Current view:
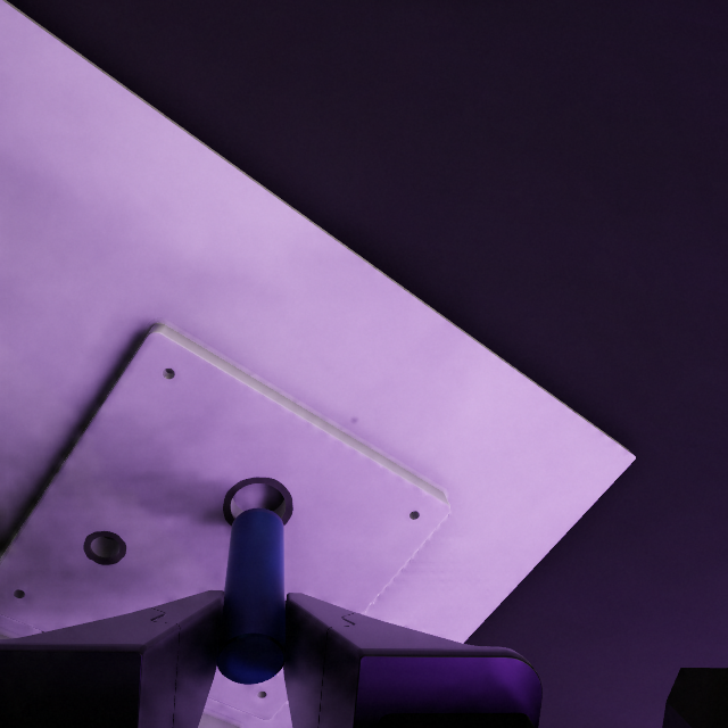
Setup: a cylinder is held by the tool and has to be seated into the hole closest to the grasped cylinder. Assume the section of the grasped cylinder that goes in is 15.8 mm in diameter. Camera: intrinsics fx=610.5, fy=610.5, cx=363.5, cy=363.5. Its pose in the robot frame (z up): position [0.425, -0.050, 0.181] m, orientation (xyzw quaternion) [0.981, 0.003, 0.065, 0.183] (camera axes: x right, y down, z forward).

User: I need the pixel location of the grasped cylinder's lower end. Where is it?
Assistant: (257, 528)

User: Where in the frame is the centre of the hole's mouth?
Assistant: (258, 506)

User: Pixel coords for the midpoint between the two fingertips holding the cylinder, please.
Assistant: (259, 606)

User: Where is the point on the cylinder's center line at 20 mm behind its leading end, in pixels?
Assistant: (255, 574)

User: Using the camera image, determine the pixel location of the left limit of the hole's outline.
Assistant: (230, 506)

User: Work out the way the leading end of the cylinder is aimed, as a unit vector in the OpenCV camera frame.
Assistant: [-0.13, -0.37, 0.92]

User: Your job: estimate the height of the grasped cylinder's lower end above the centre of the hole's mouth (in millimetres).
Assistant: 7.7

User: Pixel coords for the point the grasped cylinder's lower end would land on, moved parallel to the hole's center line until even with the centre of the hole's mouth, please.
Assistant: (258, 514)

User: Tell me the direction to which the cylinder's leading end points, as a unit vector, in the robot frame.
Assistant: [0.00, 0.02, -1.00]

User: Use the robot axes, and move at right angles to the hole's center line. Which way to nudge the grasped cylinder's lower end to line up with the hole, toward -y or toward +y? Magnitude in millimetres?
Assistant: 2.7 mm +y

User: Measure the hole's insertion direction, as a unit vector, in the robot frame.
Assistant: [0.00, 0.00, -1.00]

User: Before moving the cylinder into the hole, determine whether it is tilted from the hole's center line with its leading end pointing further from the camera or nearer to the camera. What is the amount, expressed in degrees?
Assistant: 1° nearer

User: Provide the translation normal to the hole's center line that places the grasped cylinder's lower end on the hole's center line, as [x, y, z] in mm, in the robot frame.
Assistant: [-0.1, 2.7, 0.0]

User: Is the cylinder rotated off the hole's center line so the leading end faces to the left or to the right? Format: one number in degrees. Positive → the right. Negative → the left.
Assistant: 0

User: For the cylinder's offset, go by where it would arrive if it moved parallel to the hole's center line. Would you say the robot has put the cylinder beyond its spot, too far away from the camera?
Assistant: Yes

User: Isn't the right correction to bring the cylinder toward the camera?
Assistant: Yes

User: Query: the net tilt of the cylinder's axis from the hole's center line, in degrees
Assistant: 1
